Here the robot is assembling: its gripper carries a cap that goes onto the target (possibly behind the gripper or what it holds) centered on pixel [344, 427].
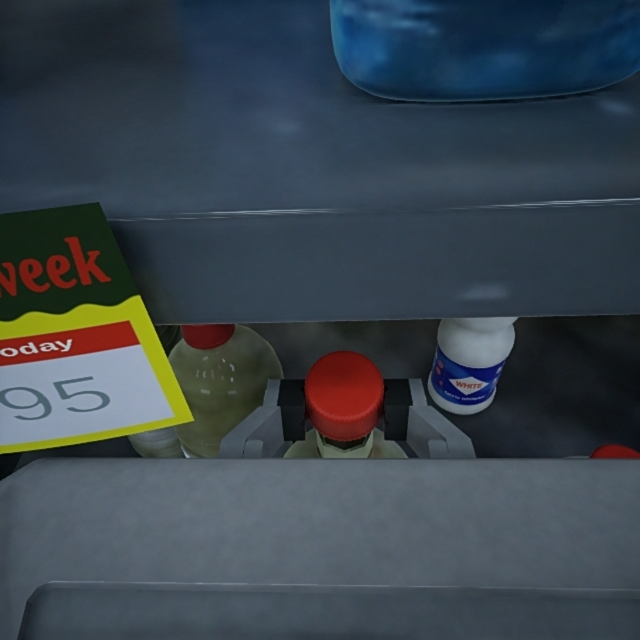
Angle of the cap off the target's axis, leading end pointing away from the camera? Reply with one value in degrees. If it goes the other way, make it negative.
13.1
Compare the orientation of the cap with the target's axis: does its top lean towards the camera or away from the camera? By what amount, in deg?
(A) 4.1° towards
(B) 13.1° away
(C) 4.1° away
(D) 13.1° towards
D
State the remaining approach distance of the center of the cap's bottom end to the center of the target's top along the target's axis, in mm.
27.6 mm
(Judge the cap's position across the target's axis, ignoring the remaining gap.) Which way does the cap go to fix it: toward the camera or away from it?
Away from the camera, 6.7 mm.
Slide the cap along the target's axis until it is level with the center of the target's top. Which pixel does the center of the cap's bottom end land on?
(344, 441)
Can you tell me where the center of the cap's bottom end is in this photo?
(344, 403)
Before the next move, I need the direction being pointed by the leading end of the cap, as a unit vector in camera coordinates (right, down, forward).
[0.05, 0.54, 0.84]
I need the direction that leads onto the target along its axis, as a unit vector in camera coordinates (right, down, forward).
[0.05, 0.71, 0.70]
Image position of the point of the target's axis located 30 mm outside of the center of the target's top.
(344, 386)
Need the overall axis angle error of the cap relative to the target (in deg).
13.1
